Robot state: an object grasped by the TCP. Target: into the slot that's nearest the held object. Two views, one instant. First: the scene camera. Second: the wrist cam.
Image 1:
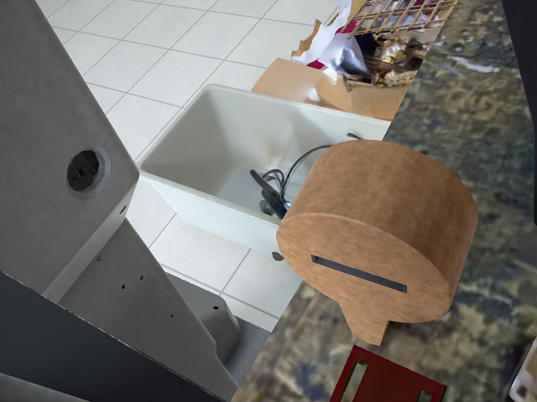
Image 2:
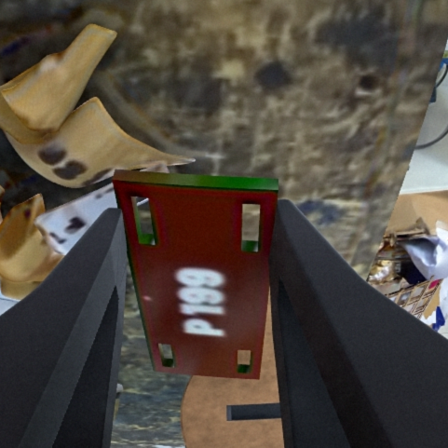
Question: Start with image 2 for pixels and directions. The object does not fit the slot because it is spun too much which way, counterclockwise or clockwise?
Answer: clockwise
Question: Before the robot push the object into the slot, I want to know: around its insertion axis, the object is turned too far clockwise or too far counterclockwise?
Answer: Too far clockwise
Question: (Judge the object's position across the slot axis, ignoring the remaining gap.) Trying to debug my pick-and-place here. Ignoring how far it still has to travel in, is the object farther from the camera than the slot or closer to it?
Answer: Farther
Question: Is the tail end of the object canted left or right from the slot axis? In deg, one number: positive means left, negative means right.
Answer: -1
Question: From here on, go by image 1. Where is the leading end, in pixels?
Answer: [398, 366]
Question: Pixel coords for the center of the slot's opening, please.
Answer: [357, 273]
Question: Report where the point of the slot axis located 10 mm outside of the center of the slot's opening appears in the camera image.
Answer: [345, 298]
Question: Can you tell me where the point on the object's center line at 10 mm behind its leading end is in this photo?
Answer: [386, 397]
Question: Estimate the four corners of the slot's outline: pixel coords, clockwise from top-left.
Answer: [314, 255], [402, 284], [402, 291], [316, 263]
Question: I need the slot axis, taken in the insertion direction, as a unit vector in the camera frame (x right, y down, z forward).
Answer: [0.45, -0.75, 0.48]
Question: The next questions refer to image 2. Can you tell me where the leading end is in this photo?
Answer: [206, 372]
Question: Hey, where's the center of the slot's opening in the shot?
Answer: [283, 410]
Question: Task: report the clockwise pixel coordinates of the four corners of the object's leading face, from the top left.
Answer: [154, 362], [260, 371], [259, 379], [153, 371]
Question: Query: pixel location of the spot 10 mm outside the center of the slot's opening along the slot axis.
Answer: [285, 398]
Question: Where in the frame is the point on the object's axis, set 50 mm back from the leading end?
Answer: [200, 275]
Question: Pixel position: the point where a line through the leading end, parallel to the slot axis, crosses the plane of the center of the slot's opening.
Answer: [209, 401]
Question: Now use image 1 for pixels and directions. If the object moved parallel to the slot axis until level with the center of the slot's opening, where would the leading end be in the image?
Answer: [422, 300]
